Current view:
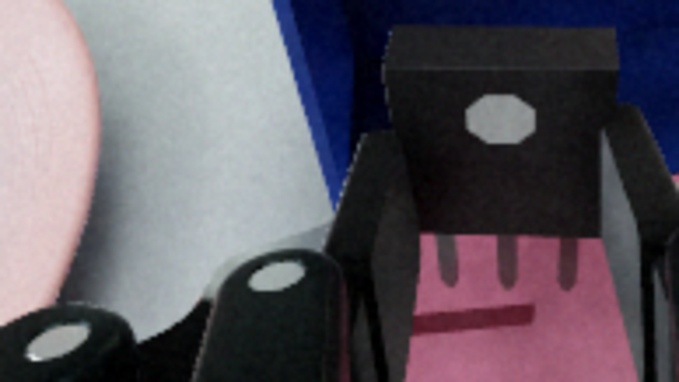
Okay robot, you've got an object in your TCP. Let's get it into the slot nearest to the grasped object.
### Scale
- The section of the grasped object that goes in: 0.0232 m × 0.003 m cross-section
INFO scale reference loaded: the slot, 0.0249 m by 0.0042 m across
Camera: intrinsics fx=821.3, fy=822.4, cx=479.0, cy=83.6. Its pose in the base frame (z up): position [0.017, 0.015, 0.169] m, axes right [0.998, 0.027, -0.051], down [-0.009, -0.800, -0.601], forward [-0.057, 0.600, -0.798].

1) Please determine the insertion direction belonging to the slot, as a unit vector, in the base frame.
[0.00, 0.00, -1.00]
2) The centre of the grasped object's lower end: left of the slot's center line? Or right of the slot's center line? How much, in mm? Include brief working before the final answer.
Leading end at x=508, y=287, slot at x=468, y=319
Gap along the axis ≈ 13.0 mm
Pushed straight in, it lands at x=510, y=316
Its miss has a component of 41.3 px right
Scale that way ≈ 5.37 px/mm
Offset = 41.3 / 5.37 = 7.7 mm
Answer: 7.7 mm right
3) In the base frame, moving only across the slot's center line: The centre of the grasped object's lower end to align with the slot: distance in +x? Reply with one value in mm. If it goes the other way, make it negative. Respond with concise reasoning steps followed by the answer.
Move right ≈ -7.7 mm, along [0.99, 0.12, 0.00]
Move away from the camera ≈ 0.2 mm, along [-0.12, 0.99, 0.00]
x: -7.7 × 0.99 + 0.2 × -0.12 = -7.6 mm
Answer: -7.6
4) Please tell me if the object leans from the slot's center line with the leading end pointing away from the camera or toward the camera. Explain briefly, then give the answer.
Leading end at x=508, y=287
50 mm back along its center line: x=501, y=69
If it were straight, that would be at x=499, y=126
The difference has a component of 60.9 px away from the camera
At about 6.28 px/mm, that's 60.9 / 6.28 = 9.7 mm
Its tail end leans asin(9.7 / 50) = 11° that way, so its leading end points toward the camera
Answer: Toward
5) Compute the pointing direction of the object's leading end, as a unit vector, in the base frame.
[0.00, -0.20, -0.98]
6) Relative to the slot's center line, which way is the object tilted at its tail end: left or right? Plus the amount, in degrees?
1° right
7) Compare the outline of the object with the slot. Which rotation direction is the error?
Clockwise
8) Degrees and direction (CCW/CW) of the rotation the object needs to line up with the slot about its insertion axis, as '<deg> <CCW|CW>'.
8 CCW
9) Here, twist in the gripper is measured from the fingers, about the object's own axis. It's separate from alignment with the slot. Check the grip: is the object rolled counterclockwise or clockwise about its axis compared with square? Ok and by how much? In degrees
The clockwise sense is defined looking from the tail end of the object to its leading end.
6° clockwise
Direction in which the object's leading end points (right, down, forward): [0.04, 0.75, 0.67]
